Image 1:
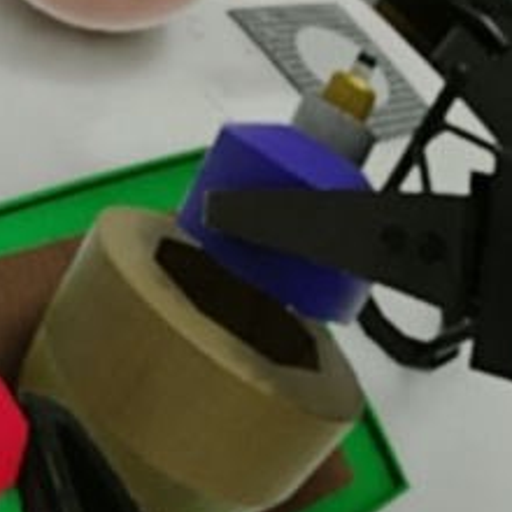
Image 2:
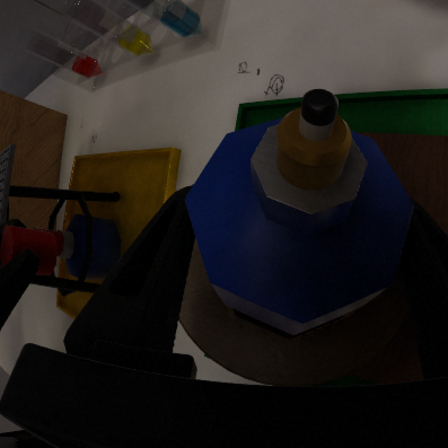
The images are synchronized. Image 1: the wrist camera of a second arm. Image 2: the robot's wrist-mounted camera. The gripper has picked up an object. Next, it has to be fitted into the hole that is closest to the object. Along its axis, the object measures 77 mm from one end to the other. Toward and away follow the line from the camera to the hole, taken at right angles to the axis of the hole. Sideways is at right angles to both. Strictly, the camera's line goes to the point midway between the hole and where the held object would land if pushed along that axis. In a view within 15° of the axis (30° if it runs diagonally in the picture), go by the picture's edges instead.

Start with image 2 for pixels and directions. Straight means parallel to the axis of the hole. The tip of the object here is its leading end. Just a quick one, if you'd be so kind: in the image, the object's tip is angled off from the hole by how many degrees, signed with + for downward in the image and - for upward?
+4.1°
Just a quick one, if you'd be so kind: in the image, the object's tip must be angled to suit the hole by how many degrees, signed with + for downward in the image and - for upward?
-4.1°
